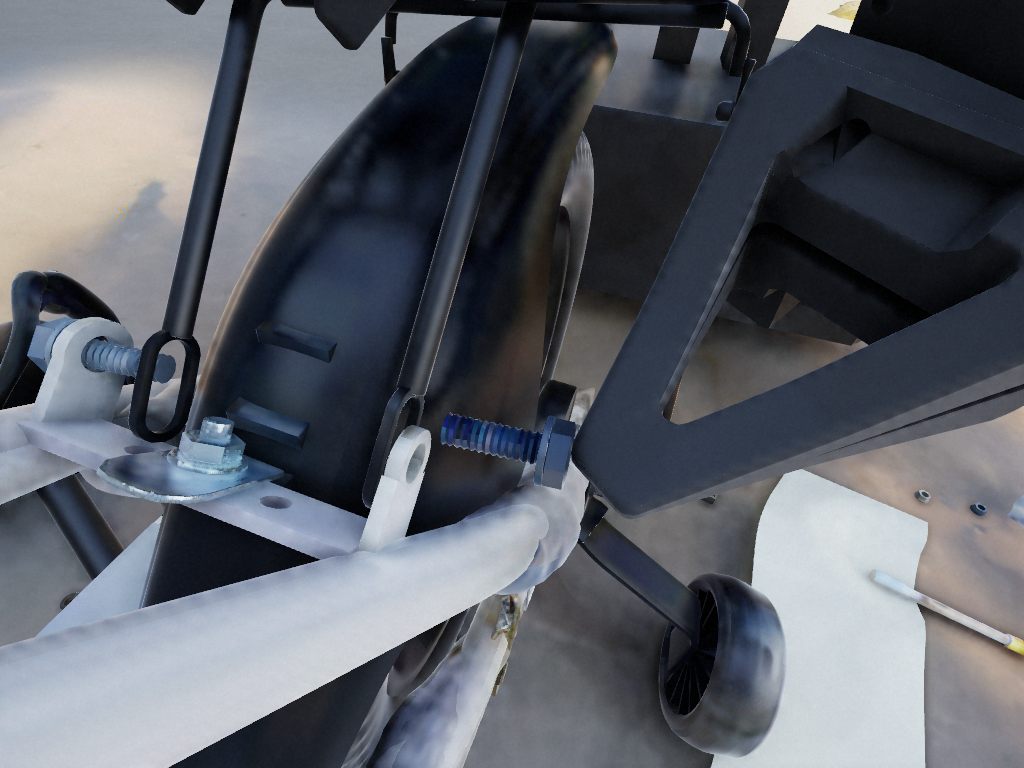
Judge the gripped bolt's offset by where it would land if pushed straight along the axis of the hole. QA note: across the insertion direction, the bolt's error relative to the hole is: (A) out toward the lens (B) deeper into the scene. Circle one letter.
B

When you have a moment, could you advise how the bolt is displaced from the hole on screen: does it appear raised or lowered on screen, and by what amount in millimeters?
Raised, 7.3 mm

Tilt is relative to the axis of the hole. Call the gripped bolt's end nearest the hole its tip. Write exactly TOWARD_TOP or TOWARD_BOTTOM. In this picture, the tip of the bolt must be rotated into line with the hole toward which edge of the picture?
TOWARD_TOP
